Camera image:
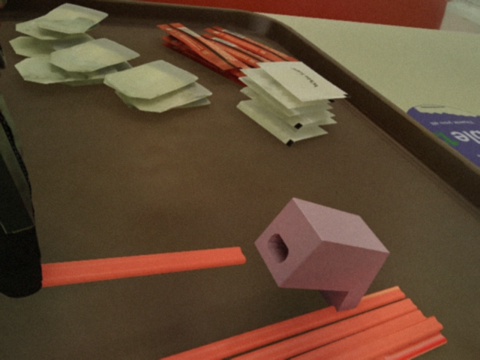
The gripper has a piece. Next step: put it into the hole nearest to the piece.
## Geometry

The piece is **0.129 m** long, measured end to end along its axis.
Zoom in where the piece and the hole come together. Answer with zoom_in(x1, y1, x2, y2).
zoom_in(170, 160, 340, 330)
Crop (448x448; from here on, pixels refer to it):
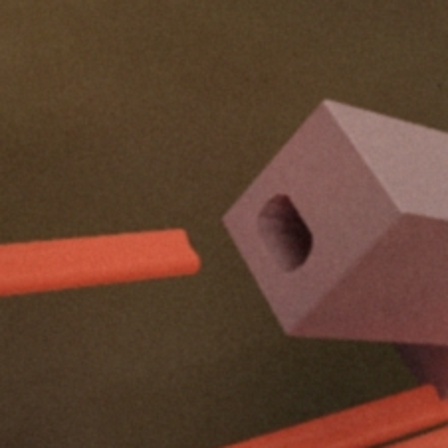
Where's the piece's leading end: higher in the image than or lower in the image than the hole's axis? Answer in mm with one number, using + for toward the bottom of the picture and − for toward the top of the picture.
4.0
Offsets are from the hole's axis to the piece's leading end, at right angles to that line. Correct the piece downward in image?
No
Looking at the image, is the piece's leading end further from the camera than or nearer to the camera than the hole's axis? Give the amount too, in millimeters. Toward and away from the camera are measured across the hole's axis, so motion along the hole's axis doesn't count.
further, 7.5 mm
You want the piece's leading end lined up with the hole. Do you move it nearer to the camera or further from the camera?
nearer
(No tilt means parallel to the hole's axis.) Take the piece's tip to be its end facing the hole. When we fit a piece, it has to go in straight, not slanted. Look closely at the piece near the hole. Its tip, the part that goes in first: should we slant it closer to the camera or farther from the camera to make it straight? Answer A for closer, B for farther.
B
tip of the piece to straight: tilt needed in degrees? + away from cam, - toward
+8°
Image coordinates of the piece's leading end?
(187, 250)
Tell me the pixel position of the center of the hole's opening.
(284, 232)
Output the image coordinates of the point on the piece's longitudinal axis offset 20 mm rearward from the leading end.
(49, 265)
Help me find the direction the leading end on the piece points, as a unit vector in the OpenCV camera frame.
[0.83, 0.02, 0.56]
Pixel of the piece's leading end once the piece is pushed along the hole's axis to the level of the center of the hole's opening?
(239, 257)
